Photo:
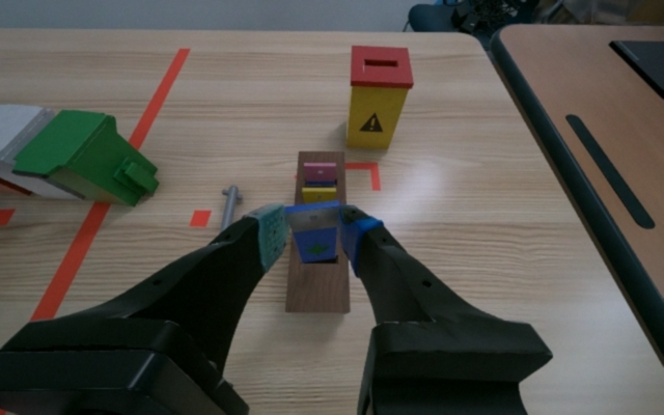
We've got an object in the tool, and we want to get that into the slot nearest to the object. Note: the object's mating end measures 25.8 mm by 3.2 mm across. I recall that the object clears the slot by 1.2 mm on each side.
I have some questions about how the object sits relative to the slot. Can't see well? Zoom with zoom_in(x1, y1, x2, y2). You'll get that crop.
zoom_in(260, 180, 370, 290)
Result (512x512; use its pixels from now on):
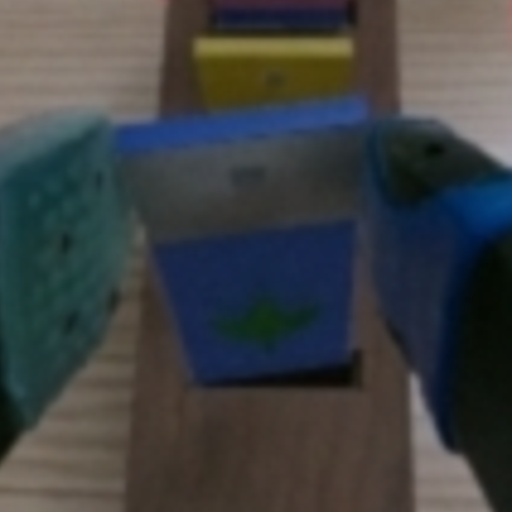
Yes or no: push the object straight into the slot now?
No. Swing the object's upper end 5 degrees toward the bottom of the picture, pivoting on its lower end. Roll it 8 degrees clockwise, as seen from its upper end. Then push it straight in.
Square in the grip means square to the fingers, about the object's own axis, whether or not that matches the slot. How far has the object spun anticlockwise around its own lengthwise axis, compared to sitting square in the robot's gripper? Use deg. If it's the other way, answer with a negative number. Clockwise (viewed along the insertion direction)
8
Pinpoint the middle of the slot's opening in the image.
[272, 370]
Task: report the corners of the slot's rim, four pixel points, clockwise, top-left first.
[187, 351], [359, 351], [359, 390], [185, 389]
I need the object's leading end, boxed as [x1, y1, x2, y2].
[191, 344, 349, 385]
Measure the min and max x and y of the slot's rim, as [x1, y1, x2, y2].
[185, 351, 359, 390]
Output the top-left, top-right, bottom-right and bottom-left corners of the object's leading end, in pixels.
[191, 366], [346, 344], [349, 363], [193, 385]
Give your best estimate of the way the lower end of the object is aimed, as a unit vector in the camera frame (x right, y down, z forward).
[-0.01, 0.52, 0.85]
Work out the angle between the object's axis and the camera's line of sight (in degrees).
19 degrees
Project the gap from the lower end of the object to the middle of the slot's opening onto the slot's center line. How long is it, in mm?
Hard to tell when looking along the axis: probably 0 to 8 mm. A look from the side would settle it.
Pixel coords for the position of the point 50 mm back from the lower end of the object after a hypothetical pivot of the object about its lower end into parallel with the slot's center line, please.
[253, 263]
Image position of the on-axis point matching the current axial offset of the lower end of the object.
[272, 366]
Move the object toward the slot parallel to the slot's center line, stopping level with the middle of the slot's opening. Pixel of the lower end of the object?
[271, 369]
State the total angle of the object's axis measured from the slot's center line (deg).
5 degrees
